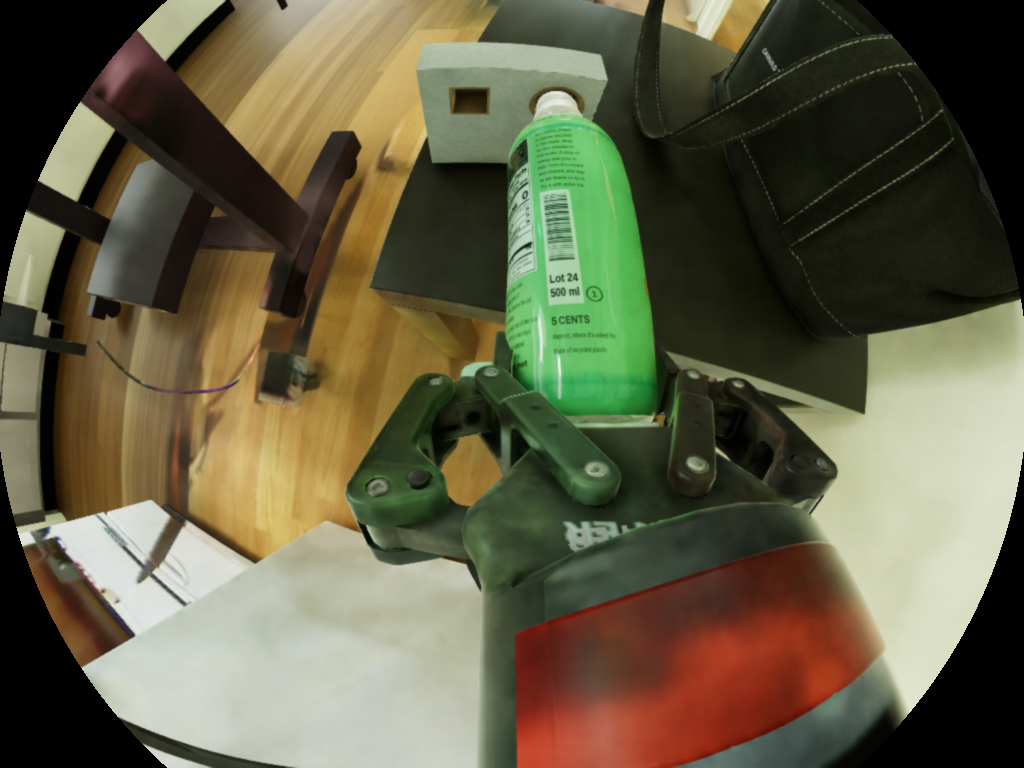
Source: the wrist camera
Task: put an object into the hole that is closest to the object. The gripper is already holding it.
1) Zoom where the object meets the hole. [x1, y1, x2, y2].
[410, 0, 690, 280]
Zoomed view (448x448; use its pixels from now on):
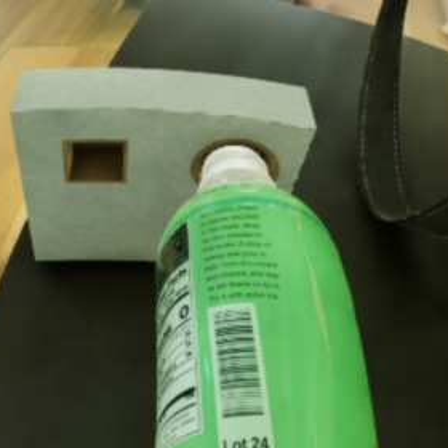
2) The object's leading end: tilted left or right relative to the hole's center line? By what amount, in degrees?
Left, 1°
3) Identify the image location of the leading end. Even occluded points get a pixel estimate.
(233, 167)
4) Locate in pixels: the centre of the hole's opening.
(235, 170)
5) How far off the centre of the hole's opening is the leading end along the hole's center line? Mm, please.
18.2 mm
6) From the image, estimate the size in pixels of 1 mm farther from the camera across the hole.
1.5
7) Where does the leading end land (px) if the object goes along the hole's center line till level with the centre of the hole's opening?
(231, 142)
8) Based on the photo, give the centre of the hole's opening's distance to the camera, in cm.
28.9 cm
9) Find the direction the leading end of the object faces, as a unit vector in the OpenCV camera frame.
[0.00, -0.99, 0.16]
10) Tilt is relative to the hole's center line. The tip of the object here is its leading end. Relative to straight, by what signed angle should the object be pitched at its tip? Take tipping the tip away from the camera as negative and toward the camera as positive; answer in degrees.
+5°
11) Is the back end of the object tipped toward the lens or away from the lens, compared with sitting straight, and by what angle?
Toward the lens, 5°
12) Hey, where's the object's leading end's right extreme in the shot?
(263, 166)
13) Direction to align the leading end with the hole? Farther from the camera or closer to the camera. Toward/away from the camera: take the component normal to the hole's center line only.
Farther
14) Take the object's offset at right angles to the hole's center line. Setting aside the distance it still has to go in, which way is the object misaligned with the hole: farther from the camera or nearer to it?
Nearer
